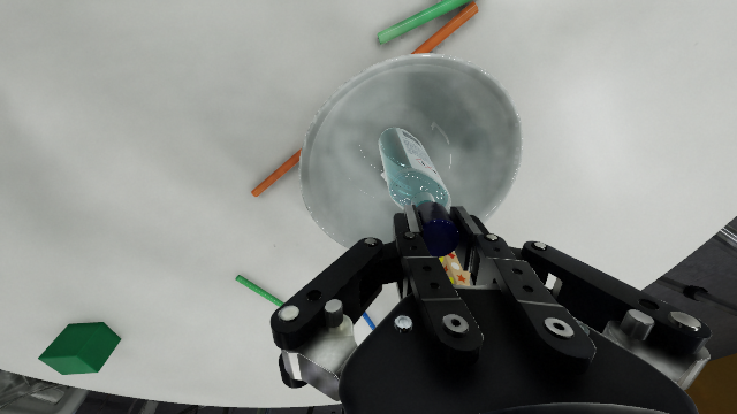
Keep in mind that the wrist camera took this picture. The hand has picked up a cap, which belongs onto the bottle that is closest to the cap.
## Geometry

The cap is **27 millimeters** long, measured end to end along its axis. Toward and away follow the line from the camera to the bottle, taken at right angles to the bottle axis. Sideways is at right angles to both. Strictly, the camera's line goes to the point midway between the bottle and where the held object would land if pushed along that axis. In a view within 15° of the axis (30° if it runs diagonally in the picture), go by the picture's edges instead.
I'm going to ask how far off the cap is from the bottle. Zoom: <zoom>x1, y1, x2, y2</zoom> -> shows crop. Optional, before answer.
<zoom>380, 160, 500, 280</zoom>
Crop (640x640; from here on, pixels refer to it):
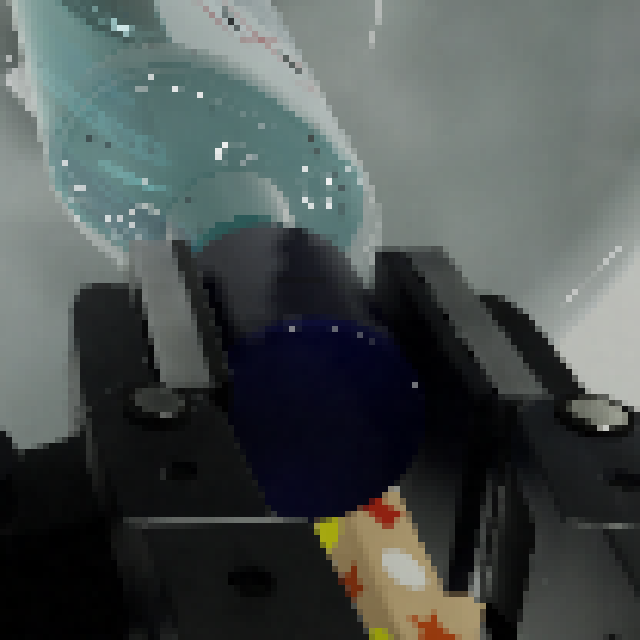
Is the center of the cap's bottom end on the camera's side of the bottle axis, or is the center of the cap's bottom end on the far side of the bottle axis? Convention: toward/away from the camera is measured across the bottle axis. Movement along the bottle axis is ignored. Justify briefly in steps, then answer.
Leading end at [263, 314], bottle at [227, 222]
Gap along the axis ≈ 13.5 mm
Pushed straight on, it lands at [237, 248]
Its miss has a component of 27.5 px away from the camera
Scale that way ≈ 6.22 px/mm
Offset = 27.5 / 6.22 = 4.4 mm
=> far side
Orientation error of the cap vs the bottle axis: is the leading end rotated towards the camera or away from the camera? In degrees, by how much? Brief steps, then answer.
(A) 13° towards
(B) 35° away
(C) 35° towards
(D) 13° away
Leading end at [263, 314]
20 mm back along its center line: [297, 397]
If it were straight, that would be at [308, 428]
The difference has a component of 30.3 px towards the camera
At about 6.62 px/mm, that's 30.3 / 6.62 = 4.6 mm
Its tail end leans asin(4.6 / 20) = 13° that way, so its leading end points away from the camera
=> D
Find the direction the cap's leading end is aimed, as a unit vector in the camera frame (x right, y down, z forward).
[0.03, -0.40, 0.92]
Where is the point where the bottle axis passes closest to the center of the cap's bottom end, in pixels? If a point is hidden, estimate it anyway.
[253, 288]
